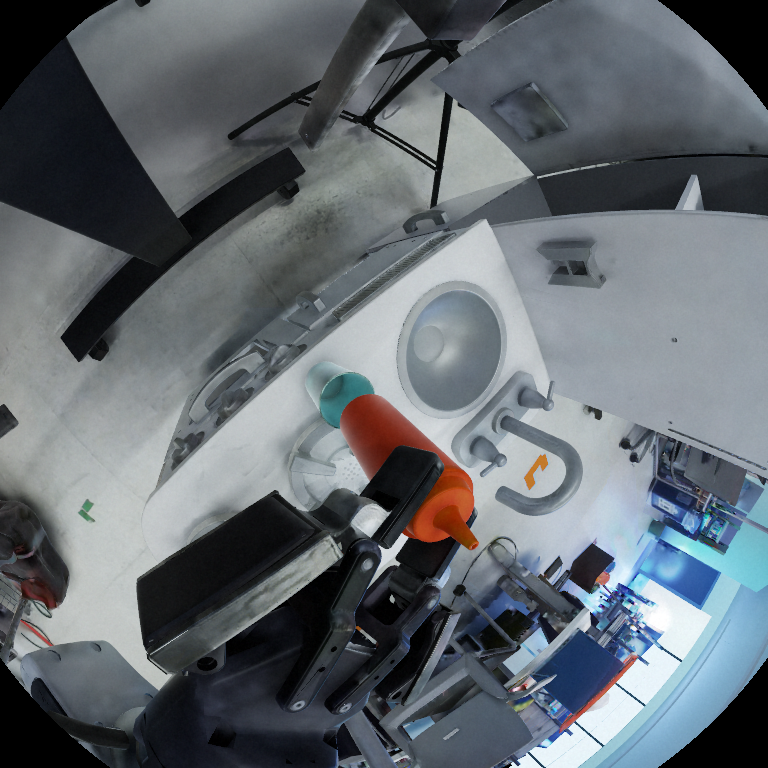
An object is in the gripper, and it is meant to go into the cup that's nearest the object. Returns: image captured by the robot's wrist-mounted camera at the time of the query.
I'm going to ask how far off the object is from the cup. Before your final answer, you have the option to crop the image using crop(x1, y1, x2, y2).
crop(210, 230, 550, 570)
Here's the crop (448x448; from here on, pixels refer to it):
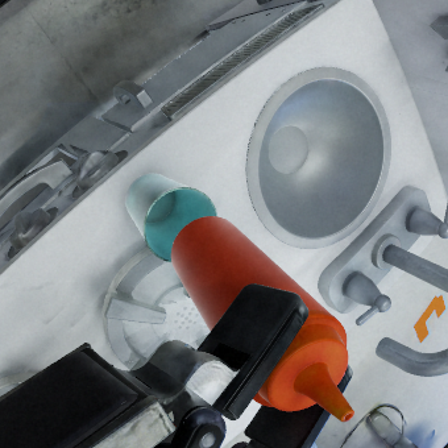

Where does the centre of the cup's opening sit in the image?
[181, 226]

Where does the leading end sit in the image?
[206, 250]

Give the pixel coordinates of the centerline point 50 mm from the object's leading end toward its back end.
[251, 306]

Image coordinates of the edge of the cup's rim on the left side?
[145, 231]

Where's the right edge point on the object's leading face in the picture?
[241, 245]

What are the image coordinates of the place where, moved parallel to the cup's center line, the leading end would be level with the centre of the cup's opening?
[165, 214]

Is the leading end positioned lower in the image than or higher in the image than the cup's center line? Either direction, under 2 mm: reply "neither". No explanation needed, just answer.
higher

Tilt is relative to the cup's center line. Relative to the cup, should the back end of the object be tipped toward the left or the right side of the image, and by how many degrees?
Toward the right side, 4.3 degrees

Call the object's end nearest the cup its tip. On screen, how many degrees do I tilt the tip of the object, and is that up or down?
3.1°, down

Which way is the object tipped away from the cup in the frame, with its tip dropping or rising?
rising

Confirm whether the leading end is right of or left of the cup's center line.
left

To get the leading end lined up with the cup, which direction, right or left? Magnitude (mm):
right, 10 mm
